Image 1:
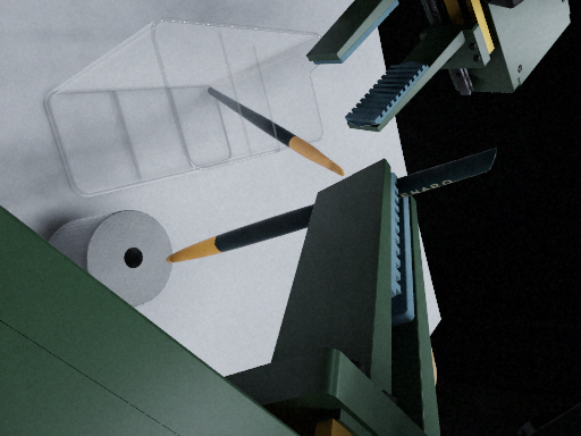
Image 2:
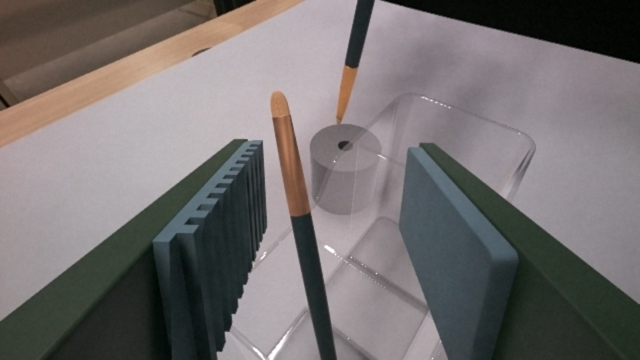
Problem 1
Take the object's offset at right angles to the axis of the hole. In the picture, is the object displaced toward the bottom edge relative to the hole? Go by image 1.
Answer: Yes
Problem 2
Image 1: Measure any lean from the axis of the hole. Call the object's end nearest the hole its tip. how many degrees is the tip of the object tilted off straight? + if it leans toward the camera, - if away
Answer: -3.1°
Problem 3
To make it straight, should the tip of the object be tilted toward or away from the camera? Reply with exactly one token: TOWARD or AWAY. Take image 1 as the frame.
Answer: TOWARD
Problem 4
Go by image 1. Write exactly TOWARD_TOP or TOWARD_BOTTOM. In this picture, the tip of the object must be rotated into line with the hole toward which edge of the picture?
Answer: TOWARD_TOP
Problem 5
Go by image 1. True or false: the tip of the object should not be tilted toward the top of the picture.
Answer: False
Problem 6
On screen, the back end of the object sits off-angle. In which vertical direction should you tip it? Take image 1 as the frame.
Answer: Down
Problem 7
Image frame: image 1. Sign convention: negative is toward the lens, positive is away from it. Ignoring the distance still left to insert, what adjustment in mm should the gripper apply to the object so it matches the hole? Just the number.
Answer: -5.4
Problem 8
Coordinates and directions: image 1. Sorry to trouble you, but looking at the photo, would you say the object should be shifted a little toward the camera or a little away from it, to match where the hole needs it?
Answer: toward
